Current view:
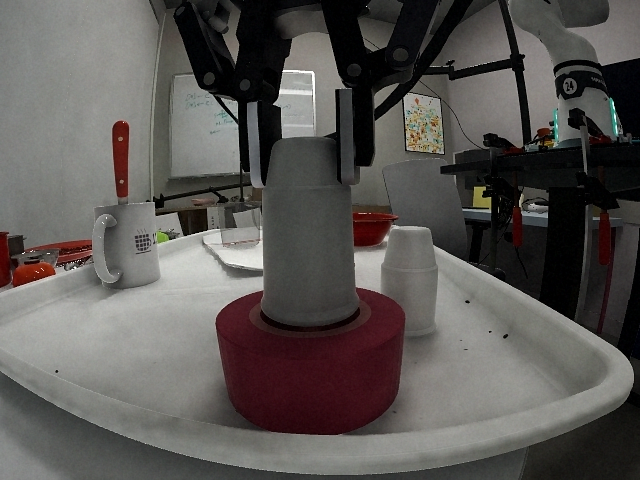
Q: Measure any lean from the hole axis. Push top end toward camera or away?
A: away

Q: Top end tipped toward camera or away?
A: toward

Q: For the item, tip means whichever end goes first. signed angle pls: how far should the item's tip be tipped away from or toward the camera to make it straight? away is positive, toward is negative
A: -4°
